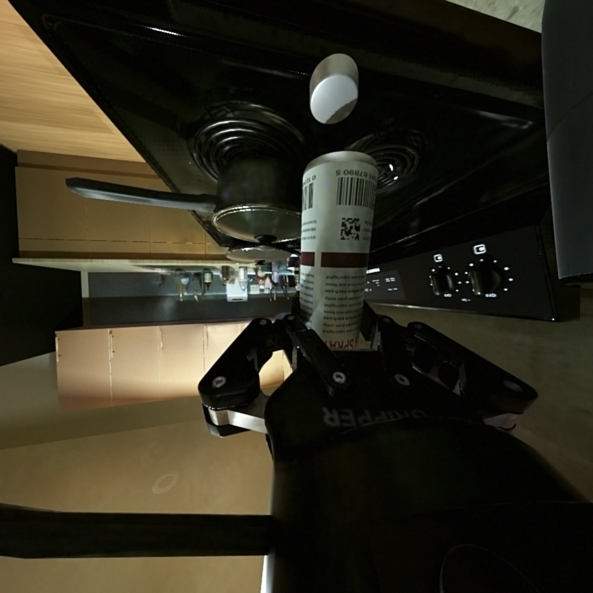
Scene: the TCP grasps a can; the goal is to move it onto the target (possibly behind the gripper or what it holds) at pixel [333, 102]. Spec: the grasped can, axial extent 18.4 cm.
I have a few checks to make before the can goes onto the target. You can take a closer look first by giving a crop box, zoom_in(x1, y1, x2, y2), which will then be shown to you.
zoom_in(190, 0, 520, 330)
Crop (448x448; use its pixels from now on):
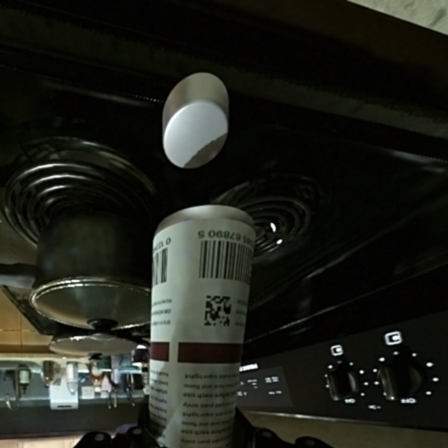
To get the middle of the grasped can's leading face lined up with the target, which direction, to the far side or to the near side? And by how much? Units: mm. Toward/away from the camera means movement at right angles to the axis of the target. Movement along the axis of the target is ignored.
near side, 32.1 mm
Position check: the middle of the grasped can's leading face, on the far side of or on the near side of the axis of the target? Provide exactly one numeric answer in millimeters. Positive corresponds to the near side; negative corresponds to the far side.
-32.1
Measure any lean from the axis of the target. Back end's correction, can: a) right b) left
a
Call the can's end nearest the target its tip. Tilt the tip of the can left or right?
Left
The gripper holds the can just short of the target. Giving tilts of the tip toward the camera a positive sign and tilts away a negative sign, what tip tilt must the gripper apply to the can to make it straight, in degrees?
-12°
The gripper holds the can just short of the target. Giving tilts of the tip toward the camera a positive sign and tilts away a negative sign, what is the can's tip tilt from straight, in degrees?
+12°
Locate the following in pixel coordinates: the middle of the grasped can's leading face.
(203, 229)
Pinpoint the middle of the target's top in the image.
(194, 139)
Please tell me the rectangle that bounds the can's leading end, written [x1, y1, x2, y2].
[156, 203, 254, 247]
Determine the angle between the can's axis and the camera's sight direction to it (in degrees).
69°
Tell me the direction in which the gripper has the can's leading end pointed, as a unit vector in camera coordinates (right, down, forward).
[0.02, -0.97, -0.24]
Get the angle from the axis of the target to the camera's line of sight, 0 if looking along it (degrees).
44°
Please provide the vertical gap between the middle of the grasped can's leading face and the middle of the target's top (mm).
15.6 mm
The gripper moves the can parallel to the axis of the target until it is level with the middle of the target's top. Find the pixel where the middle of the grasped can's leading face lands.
(202, 200)
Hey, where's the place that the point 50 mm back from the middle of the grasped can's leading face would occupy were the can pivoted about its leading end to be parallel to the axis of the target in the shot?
(205, 323)
